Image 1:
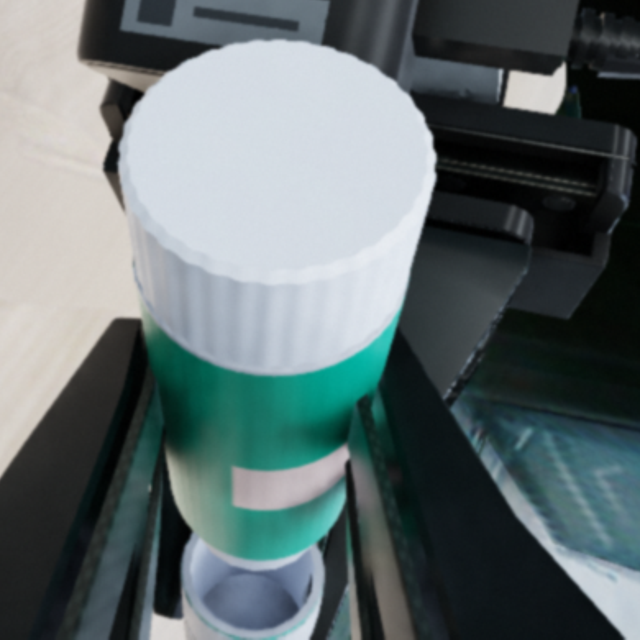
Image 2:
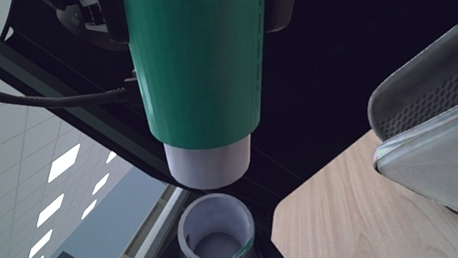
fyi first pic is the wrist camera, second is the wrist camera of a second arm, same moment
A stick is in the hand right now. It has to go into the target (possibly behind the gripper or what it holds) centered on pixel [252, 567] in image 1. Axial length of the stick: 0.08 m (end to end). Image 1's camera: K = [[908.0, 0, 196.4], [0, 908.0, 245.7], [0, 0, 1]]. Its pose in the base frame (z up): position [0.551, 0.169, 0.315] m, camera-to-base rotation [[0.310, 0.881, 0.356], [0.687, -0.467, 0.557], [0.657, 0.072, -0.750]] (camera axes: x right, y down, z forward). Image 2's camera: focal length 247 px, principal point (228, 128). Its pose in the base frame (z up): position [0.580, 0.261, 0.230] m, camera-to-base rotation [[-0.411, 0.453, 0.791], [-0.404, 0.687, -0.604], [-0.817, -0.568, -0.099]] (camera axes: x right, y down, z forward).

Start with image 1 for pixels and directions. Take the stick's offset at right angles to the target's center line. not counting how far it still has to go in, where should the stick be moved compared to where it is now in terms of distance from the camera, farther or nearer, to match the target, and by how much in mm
farther, 3 mm
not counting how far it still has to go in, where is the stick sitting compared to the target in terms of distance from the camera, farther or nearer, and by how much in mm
nearer, 3 mm
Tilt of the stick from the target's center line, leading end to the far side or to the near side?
Far side
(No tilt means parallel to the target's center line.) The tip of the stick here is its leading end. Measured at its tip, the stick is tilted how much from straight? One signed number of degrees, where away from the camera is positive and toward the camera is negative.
+9.0°
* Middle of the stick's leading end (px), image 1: (257, 500)
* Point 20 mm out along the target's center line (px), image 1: (255, 513)
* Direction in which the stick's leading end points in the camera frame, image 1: [0.04, 0.56, 0.83]
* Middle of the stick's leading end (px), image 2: (209, 159)
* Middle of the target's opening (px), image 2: (216, 225)
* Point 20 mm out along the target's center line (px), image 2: (213, 190)
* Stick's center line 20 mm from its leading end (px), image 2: (202, 84)
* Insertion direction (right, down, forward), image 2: [0.00, 0.74, 0.68]
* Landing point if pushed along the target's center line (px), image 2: (214, 217)
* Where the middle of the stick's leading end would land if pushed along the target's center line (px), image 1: (252, 584)
